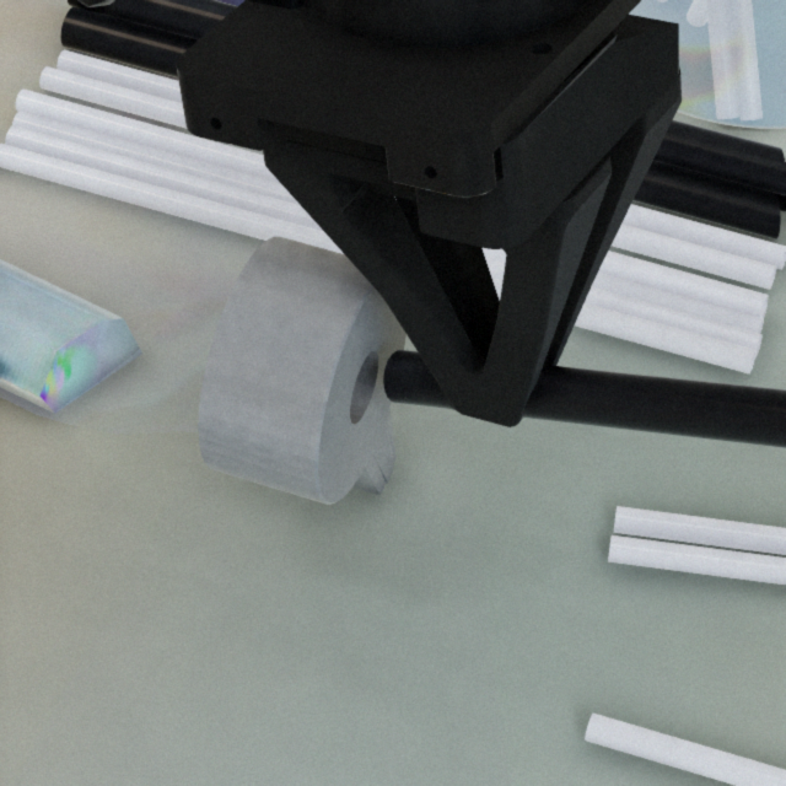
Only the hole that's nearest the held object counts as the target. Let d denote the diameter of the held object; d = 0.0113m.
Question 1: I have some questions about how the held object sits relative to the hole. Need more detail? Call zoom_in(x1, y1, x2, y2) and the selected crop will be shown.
zoom_in(260, 150, 590, 480)
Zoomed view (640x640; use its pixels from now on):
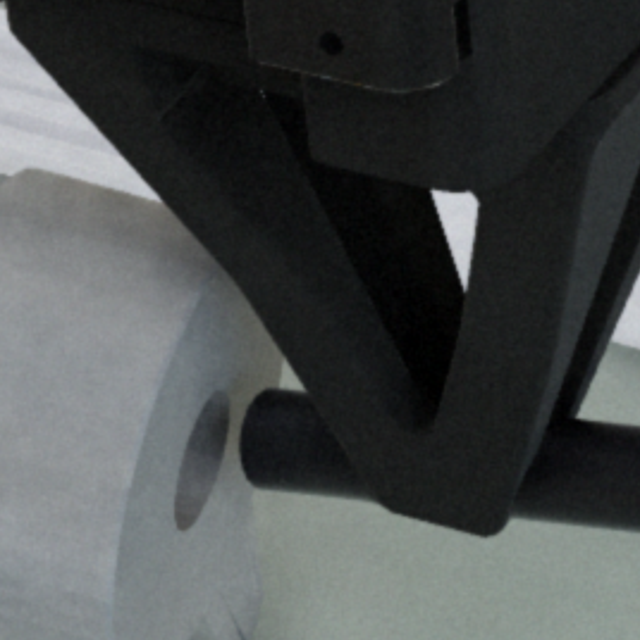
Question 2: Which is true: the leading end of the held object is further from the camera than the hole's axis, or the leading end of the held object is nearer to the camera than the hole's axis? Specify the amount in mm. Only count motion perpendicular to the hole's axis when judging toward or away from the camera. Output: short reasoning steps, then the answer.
Leading end at (268, 439), hole at (202, 460)
Gap along the axis ≈ 6.9 mm
Pushed straight in, it lands at (210, 422)
Its miss has a component of 3.0 px nearer to the camera
Scale that way ≈ 2.37 px/mm
Offset = 3.0 / 2.37 = 1.3 mm
Answer: 1.3 mm nearer
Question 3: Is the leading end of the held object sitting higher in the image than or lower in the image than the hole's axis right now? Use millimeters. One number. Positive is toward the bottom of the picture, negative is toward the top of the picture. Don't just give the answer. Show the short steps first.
Leading end at (268, 439), hole at (202, 460)
Gap along the axis ≈ 6.9 mm
Pushed straight in, it lands at (210, 422)
Its miss has a component of 38.6 px toward the top of the picture
Scale that way ≈ 9.12 px/mm
Offset = 38.6 / 9.12 = 4.2 mm
Answer: -4.2
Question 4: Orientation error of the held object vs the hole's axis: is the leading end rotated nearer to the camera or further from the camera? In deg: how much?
19° further
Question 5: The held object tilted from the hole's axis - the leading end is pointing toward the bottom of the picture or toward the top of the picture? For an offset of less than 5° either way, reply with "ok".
down
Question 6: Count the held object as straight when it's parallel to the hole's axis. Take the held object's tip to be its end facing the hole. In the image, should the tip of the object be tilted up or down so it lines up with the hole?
up
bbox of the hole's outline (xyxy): [174, 389, 229, 531]
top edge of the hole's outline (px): (223, 388)
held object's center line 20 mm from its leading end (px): (423, 456)
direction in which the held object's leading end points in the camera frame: [-0.83, -0.09, 0.55]
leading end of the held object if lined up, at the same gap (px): (260, 477)
